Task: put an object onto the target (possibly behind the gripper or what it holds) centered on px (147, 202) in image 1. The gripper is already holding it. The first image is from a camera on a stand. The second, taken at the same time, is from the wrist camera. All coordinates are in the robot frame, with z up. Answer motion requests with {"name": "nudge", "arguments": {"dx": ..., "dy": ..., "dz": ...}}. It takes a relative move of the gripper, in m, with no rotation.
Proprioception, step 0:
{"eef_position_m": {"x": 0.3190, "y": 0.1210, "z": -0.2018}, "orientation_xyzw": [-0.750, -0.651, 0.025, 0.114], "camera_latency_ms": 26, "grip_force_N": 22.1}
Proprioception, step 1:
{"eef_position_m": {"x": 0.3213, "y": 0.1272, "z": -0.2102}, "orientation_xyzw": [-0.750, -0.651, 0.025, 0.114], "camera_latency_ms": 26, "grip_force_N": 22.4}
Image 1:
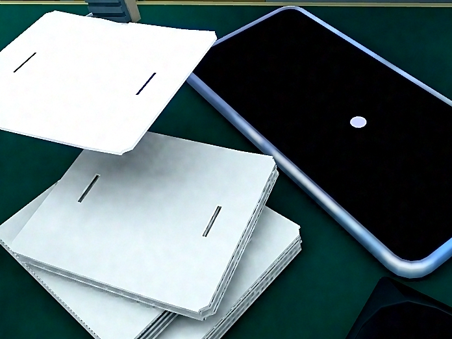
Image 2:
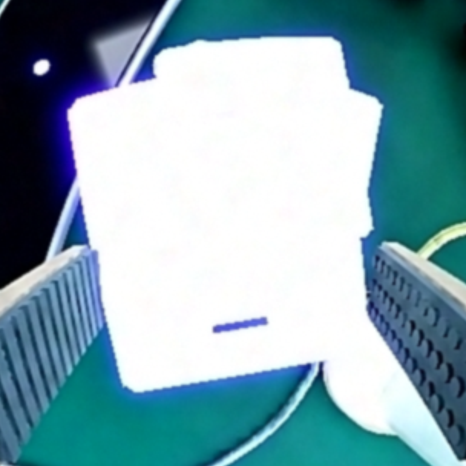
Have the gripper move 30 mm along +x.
{"name": "nudge", "arguments": {"dx": 0.0300, "dy": 0.0000, "dz": 0.0000}}
